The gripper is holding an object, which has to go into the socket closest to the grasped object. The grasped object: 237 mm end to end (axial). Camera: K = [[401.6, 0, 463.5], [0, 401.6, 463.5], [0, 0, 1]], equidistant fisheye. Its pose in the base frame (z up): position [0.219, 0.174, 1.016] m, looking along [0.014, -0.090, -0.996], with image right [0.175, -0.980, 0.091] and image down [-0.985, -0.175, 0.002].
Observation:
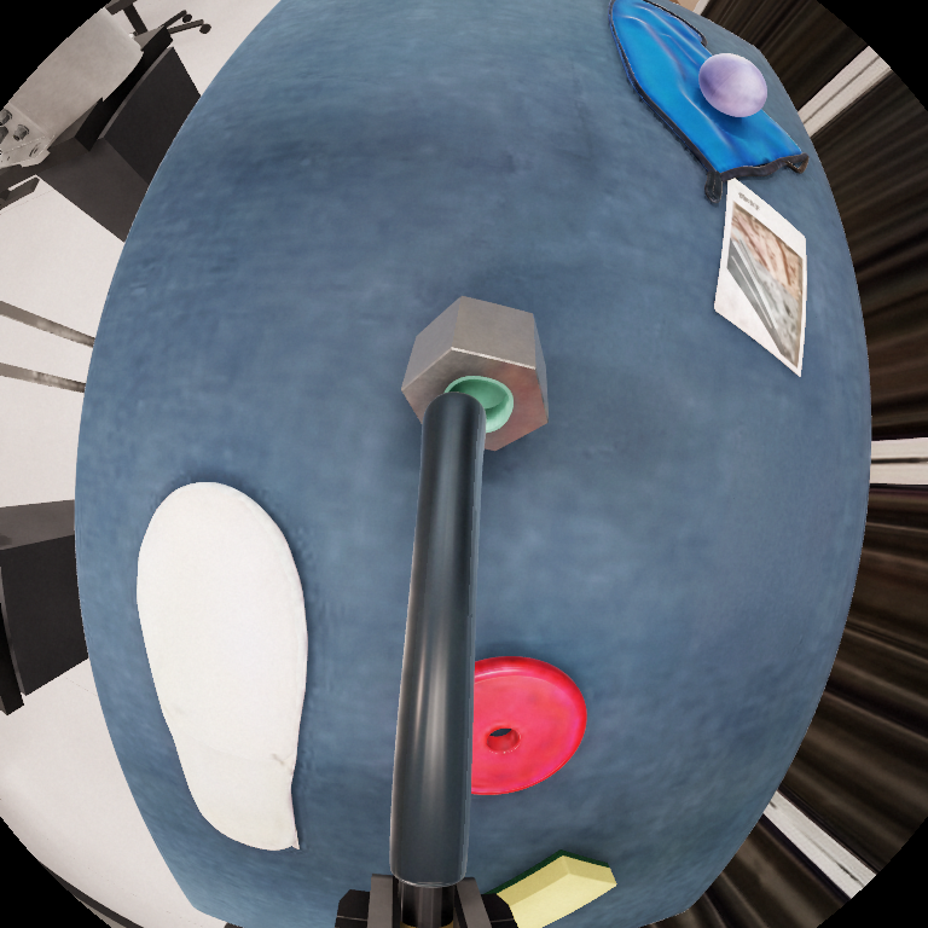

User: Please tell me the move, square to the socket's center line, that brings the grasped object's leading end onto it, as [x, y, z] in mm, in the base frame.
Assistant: [-1.0, -7.2, -1.6]

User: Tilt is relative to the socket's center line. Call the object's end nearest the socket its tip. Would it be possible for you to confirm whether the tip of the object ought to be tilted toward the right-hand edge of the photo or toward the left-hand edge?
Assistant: It ought to be tilted toward the right-hand edge.

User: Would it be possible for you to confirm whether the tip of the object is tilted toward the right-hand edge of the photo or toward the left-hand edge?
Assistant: It is tilted toward the left-hand edge.

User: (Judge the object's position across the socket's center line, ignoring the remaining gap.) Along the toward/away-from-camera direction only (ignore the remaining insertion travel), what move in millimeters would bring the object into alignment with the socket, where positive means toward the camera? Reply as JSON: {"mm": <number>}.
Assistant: {"mm": -2.6}

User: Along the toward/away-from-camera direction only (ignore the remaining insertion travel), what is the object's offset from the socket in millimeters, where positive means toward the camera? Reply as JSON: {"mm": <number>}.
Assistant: {"mm": 2.6}

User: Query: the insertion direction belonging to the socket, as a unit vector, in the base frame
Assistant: [0.84, 0.00, -0.55]

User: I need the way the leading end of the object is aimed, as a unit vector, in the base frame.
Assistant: [0.82, 0.05, -0.57]

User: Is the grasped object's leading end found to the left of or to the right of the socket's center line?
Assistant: left

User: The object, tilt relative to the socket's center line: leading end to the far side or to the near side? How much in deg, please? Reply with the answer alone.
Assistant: 1.1° to the far side
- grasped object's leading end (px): (454, 413)
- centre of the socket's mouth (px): (476, 406)
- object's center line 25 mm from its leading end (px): (450, 477)
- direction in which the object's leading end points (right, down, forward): [0.04, -0.82, 0.57]
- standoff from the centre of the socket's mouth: 6.5 mm
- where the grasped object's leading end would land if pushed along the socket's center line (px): (456, 399)
